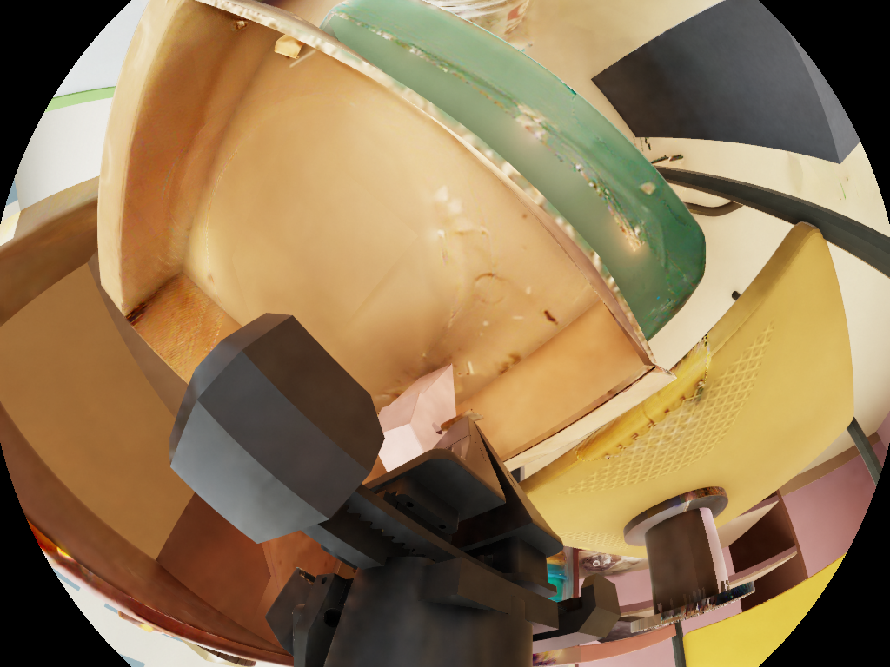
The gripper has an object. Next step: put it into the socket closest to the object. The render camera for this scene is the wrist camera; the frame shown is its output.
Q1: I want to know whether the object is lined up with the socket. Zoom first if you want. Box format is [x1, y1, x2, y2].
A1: [390, 370, 490, 470]
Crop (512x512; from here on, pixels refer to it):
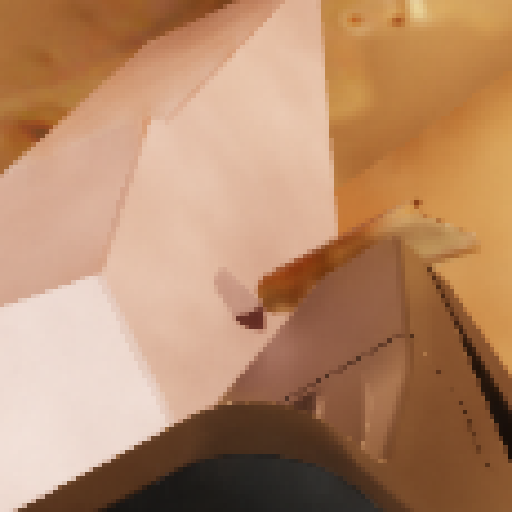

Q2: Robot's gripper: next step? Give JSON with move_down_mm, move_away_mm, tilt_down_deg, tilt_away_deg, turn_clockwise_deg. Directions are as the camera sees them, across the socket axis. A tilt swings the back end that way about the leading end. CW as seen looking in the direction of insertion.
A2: {"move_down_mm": 0.0, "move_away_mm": -2.7, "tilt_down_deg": 0, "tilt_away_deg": -12, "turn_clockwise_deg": 0}

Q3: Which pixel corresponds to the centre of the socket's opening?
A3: (240, 303)

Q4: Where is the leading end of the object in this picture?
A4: (261, 296)

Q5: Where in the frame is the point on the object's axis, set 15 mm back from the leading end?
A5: (391, 251)

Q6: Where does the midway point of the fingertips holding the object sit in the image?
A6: (392, 273)

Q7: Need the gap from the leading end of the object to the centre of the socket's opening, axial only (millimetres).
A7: 1.1

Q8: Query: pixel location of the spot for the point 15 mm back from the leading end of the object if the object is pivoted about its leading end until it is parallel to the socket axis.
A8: (379, 255)

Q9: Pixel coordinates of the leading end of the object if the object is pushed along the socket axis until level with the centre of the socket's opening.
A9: (253, 299)
